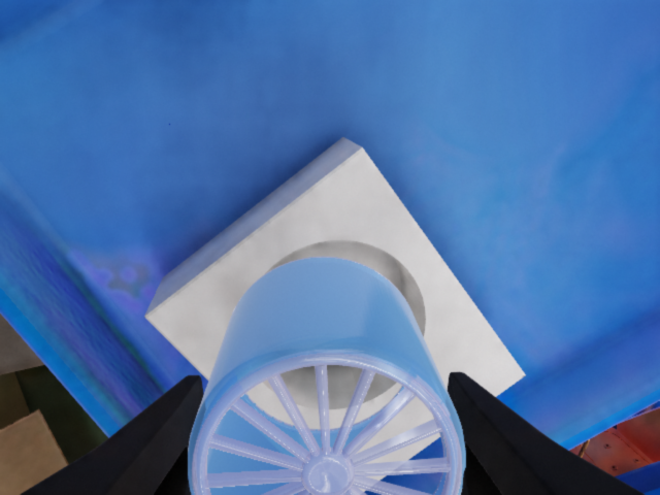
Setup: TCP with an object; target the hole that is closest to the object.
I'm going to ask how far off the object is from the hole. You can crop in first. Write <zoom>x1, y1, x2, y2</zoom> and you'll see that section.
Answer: <zoom>100, 95, 500, 495</zoom>
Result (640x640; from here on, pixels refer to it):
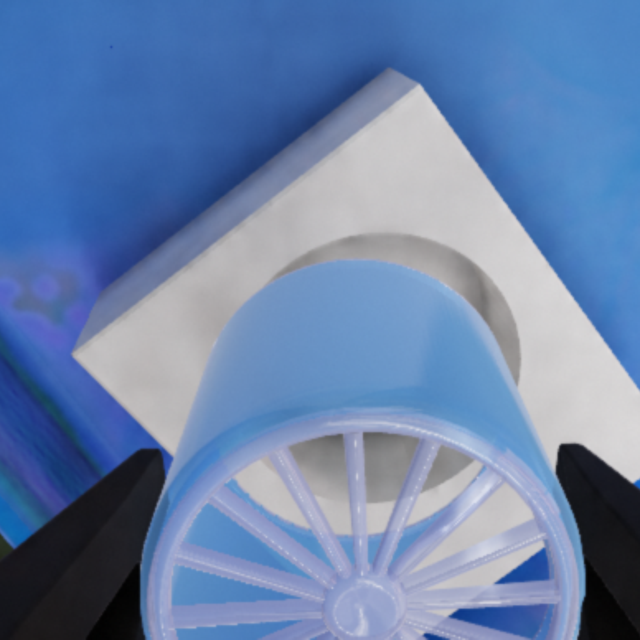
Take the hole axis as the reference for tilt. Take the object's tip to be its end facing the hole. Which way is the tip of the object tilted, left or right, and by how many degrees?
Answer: Right, 5 degrees
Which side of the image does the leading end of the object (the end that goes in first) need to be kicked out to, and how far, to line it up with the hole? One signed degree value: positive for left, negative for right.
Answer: 5°
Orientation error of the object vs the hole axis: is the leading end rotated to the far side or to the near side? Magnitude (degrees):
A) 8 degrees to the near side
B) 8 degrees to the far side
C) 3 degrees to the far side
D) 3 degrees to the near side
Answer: C
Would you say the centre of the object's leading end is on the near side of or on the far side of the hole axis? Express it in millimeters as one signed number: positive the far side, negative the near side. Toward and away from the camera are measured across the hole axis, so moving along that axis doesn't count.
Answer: -5.7
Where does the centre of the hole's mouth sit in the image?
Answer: (377, 374)
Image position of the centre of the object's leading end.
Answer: (356, 406)
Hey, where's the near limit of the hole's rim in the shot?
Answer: (337, 239)
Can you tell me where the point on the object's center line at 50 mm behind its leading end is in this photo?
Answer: (363, 586)
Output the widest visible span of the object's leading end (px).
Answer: 309 px
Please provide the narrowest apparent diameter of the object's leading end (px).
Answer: 282 px
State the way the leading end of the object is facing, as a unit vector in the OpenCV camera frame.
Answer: [-0.03, -0.26, 0.97]
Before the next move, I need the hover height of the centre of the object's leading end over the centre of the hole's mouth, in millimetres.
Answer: 20.6 mm
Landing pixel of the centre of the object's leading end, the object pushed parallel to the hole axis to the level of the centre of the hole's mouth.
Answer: (343, 359)
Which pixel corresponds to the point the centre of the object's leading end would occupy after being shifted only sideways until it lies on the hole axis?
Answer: (394, 423)
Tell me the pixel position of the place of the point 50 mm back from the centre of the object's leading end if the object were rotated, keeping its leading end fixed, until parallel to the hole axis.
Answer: (406, 594)
